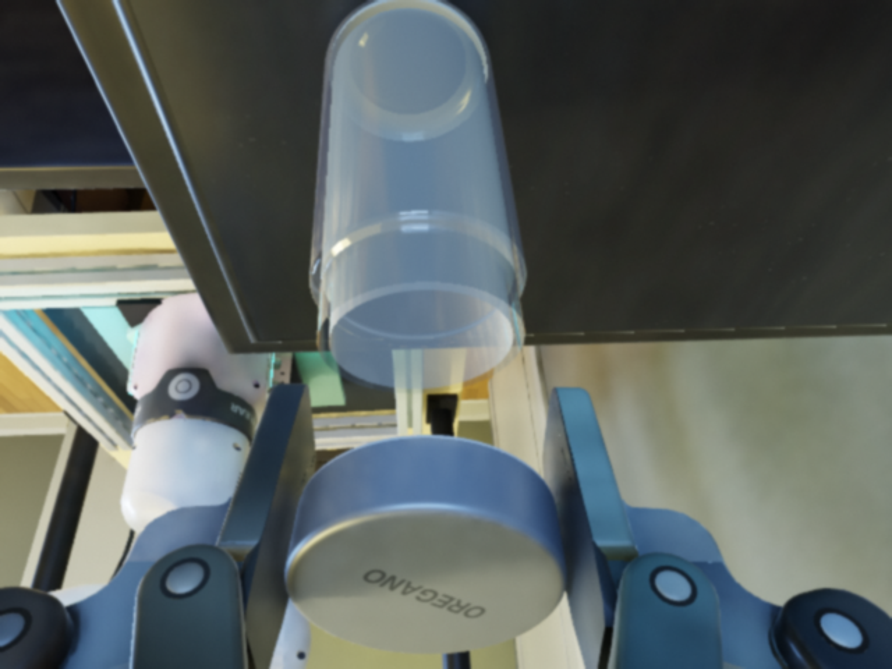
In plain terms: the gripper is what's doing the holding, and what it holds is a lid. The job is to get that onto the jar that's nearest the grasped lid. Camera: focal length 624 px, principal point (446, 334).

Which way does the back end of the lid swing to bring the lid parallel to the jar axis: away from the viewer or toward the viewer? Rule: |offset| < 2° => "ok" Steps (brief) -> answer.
If it were straight, the lid would be seen about 73° from end-on
It's seen about 56° from end-on
Its back end leans 73 - 56 = 17° toward the viewer, so its leading end points away from the viewer
So: Away
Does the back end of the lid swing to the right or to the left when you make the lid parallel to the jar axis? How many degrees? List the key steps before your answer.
Leading end at (427, 518)
10 mm back along its center line: (426, 571)
If it were straight, that would be at (430, 578)
The difference has a component of 3.2 px to the left
At about 6.08 px/mm, that's 3.2 / 6.08 = 0.5 mm
Its back end leans asin(0.5 / 10) = 3° that way, so its leading end points to the right
So: 3° right
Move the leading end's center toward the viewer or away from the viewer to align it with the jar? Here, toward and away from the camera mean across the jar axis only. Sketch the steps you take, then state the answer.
Leading end at (427, 518), jar at (419, 295)
Gap along the axis ≈ 43.1 mm
Pushed straight on, it lands at (419, 317)
Its miss has a component of 22.1 px away from the viewer
Scale that way ≈ 2.82 px/mm
Offset = 22.1 / 2.82 = 7.8 mm
So: Toward
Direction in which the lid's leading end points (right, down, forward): [-0.01, -0.63, 0.77]
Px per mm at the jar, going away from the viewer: 3.0
